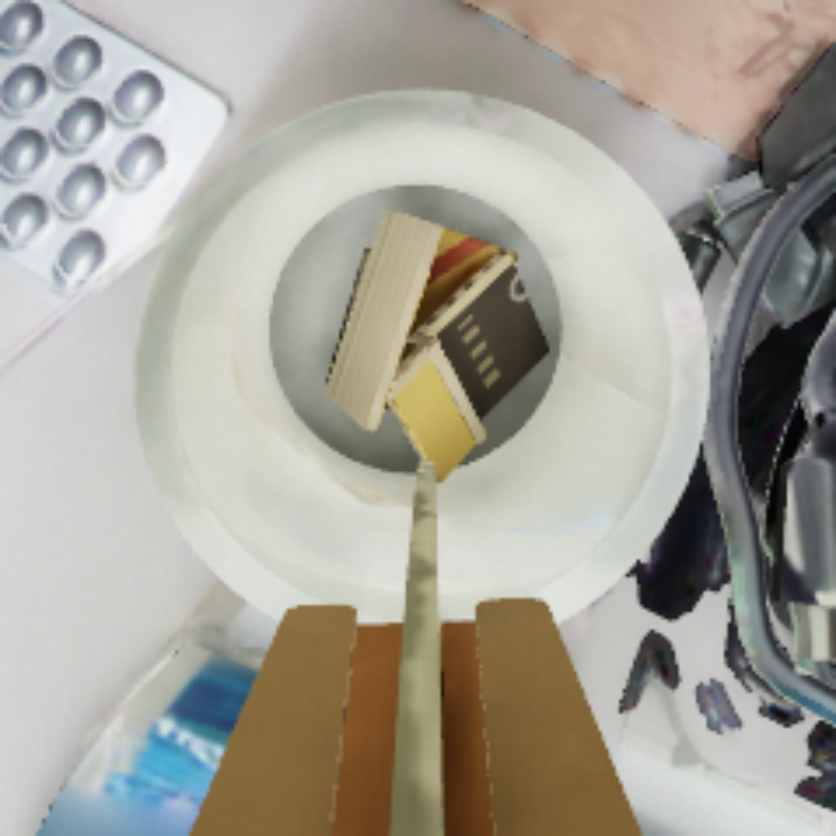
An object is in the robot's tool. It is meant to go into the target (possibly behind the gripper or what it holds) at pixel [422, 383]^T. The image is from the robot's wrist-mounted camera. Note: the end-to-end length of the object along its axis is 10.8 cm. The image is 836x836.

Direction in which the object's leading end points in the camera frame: [-0.04, -0.28, 0.96]
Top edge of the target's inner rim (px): x=421, y=97

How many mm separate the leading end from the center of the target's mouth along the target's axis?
Unclear from nearly end-on: about 2 to 18 mm. A side view would settle it.
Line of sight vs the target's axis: 8°
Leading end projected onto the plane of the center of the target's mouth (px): x=424, y=443
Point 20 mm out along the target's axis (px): x=426, y=407
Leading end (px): x=427, y=464
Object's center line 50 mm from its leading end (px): x=424, y=583

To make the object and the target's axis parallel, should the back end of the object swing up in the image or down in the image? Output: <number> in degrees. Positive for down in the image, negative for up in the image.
1

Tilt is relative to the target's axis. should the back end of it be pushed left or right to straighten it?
right

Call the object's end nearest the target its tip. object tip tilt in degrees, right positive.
2
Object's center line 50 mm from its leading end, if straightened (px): x=441, y=595
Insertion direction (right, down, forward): [-0.06, -0.30, 0.95]
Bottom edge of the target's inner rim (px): x=426, y=649

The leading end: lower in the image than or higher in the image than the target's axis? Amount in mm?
Lower, 8.5 mm
